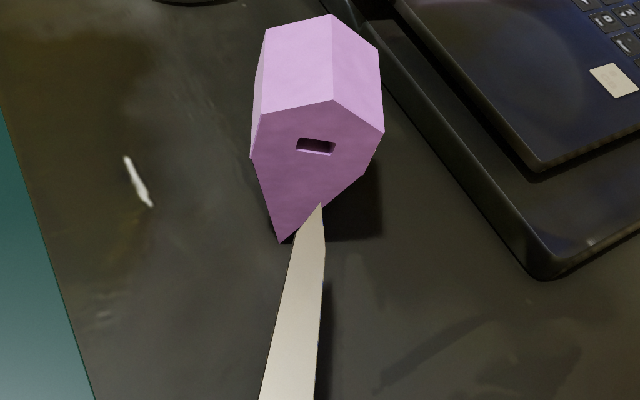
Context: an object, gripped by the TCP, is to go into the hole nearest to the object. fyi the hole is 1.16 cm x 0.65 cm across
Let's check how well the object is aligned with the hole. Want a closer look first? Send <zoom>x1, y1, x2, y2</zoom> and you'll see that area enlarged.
<zoom>240, 100, 450, 310</zoom>
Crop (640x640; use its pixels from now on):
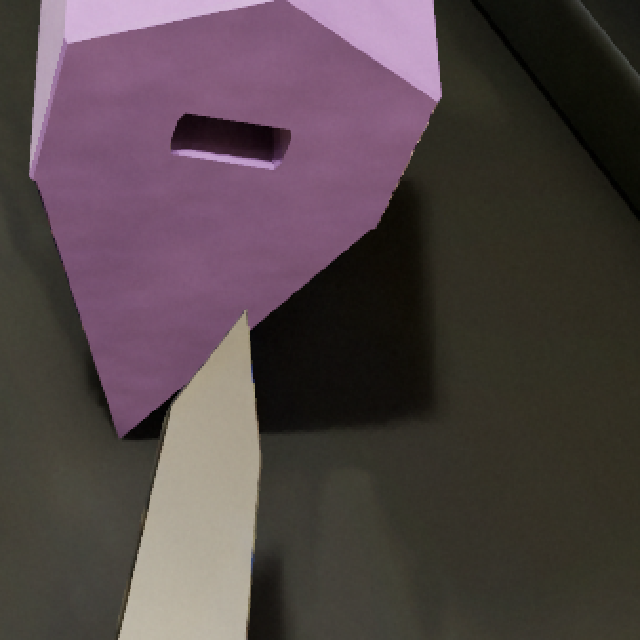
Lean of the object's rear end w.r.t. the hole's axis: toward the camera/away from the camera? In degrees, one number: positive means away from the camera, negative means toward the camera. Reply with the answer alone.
-0.7
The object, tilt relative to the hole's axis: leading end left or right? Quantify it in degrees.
right, 11.8°
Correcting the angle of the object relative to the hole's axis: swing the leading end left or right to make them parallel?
left
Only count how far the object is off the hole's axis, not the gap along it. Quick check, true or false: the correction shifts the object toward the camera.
True
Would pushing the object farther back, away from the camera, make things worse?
Yes
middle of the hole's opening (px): [230, 141]
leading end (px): [243, 314]
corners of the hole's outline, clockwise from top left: [180, 112], [294, 130], [278, 169], [166, 153]
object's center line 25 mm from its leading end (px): [188, 538]
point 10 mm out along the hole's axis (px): [230, 221]
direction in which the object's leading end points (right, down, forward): [0.20, -0.80, 0.57]
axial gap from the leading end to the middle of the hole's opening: 18.5 mm
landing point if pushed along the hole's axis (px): [241, 164]
